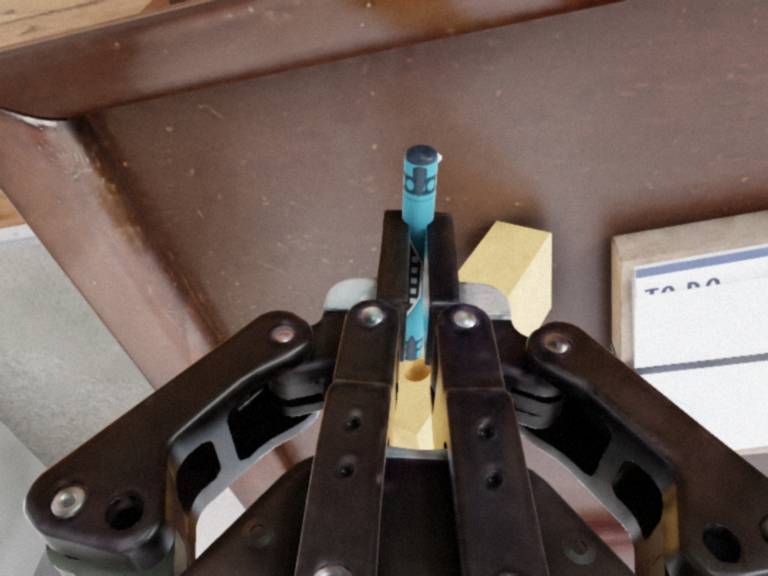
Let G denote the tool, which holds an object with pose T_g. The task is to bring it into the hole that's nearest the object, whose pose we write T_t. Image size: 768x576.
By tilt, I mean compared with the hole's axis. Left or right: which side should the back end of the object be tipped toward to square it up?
Left

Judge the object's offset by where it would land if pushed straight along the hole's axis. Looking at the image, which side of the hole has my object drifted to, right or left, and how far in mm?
Left, 1.0 mm

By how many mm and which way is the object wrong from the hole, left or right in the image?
1.0 mm left

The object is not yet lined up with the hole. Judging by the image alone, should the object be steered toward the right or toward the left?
Toward the right

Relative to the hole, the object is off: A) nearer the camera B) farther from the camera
A

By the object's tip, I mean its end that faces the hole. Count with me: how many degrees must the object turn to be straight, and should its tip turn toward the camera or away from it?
3 degrees, toward the camera.

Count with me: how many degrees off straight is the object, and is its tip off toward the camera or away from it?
3 degrees, away from the camera.
